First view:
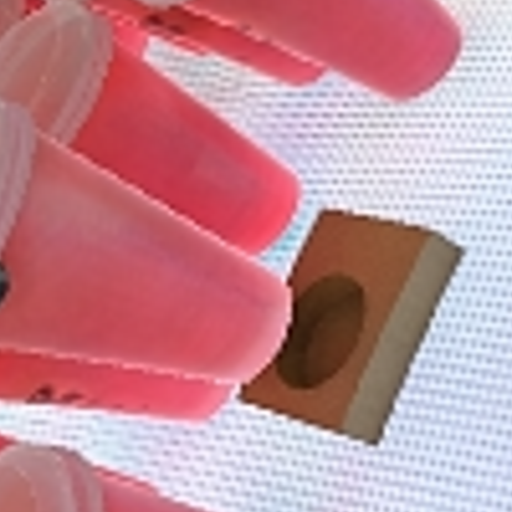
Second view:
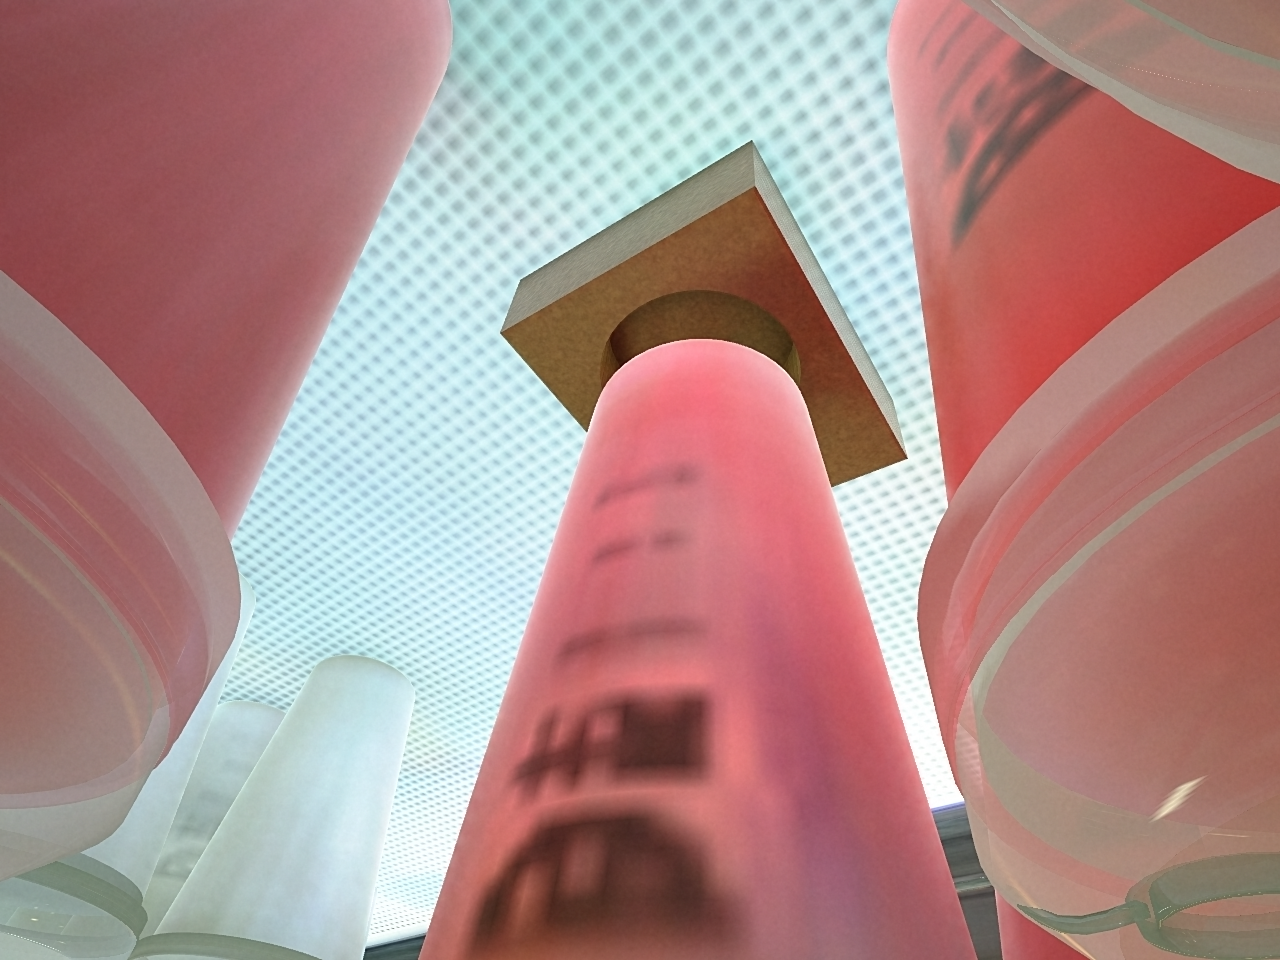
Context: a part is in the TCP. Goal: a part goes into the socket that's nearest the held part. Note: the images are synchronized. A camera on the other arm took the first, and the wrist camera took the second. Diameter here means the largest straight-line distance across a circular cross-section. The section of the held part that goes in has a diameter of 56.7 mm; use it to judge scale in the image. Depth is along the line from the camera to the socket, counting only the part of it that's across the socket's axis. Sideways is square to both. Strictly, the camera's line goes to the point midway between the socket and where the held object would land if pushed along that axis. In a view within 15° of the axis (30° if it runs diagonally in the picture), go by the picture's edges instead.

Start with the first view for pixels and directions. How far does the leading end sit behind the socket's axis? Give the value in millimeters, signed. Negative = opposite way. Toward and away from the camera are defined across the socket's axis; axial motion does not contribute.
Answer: +6
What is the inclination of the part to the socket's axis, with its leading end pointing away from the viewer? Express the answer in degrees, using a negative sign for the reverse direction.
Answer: -1
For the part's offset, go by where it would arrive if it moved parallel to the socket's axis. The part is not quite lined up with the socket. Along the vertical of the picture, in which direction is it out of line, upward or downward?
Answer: Downward
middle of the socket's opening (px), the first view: (318, 331)
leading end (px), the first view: (253, 329)
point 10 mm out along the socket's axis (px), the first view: (306, 325)
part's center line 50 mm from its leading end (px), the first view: (178, 301)
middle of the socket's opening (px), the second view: (699, 379)
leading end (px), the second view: (699, 425)
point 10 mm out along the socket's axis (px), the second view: (698, 399)
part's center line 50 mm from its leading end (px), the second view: (698, 577)
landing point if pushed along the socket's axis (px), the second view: (702, 344)
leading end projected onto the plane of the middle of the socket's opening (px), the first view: (301, 348)
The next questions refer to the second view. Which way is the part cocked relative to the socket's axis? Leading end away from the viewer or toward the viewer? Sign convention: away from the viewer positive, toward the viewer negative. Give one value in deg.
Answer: +1
